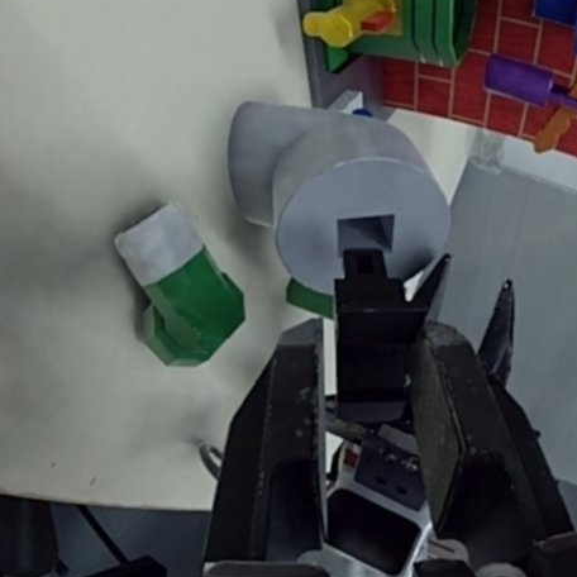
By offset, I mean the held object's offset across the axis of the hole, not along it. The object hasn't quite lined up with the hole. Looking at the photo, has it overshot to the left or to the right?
It has overshot to the left.

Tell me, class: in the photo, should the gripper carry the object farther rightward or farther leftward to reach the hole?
It should carry it farther rightward.

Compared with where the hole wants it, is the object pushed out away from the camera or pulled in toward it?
Pulled in

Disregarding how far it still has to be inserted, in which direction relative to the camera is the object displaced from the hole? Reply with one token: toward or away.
toward

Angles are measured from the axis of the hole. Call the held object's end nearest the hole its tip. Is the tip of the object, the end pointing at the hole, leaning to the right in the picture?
Yes

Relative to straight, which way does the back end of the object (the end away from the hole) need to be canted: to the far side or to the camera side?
Far side

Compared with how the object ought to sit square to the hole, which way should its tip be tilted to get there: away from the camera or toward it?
Toward it
